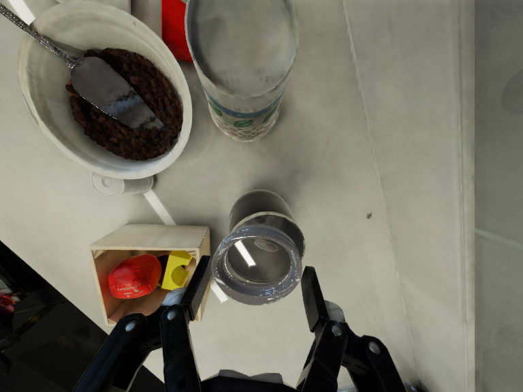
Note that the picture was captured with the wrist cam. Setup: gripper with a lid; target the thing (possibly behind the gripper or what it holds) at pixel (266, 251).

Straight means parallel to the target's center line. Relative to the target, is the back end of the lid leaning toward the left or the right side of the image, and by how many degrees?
Toward the left side, 7.8 degrees

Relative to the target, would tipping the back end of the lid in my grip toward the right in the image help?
Yes

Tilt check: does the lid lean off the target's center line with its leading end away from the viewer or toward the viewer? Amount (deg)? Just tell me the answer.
toward, 5.6°
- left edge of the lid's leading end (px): (219, 260)
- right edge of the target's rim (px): (304, 244)
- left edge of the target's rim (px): (228, 257)
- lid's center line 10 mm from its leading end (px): (257, 266)
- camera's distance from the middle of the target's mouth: 16.2 cm
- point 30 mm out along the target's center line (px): (271, 274)
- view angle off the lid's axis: 44.6°
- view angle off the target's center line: 36.6°
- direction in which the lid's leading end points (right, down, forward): [0.03, -0.38, 0.92]
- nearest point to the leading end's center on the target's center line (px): (267, 256)
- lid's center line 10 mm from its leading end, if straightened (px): (258, 264)
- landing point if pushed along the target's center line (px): (257, 251)
